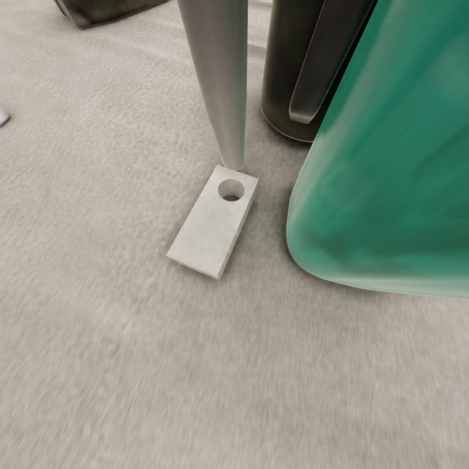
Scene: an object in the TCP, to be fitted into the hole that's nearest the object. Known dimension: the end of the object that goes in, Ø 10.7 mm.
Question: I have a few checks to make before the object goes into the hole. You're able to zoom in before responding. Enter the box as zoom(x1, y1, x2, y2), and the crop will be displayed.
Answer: zoom(140, 50, 300, 210)
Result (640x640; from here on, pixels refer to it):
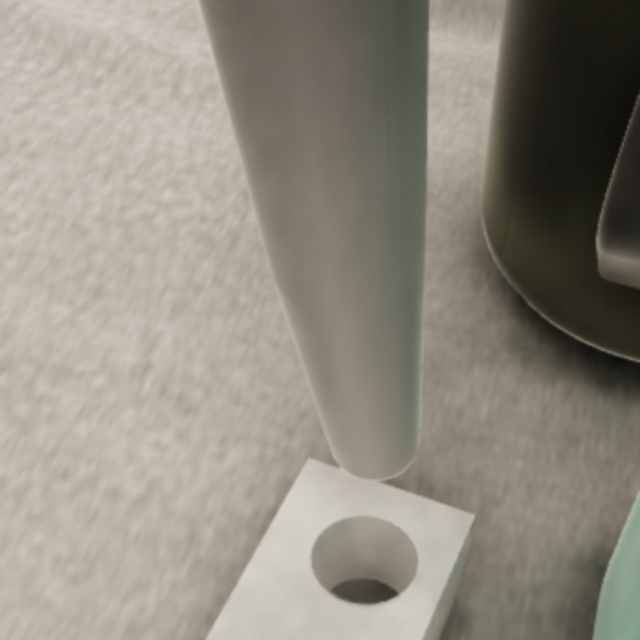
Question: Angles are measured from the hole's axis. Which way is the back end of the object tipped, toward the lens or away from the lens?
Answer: Toward the lens
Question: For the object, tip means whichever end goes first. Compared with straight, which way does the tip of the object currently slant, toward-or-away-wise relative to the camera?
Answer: Away from the camera
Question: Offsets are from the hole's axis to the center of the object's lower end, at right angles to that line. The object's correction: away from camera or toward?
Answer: Toward the camera.
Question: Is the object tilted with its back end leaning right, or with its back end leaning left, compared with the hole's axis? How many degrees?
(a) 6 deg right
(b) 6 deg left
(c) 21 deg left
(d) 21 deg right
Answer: b
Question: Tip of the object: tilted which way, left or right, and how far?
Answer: 6° to the right
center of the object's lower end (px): x=376, y=451
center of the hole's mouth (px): x=364, y=559
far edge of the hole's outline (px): x=365, y=514
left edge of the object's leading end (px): x=333, y=453
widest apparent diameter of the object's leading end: 86 px
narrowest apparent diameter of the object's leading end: 72 px
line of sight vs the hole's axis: 36 deg
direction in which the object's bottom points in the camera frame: [0.08, 0.25, 0.96]
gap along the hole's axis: 15 mm
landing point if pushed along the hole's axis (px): x=373, y=538
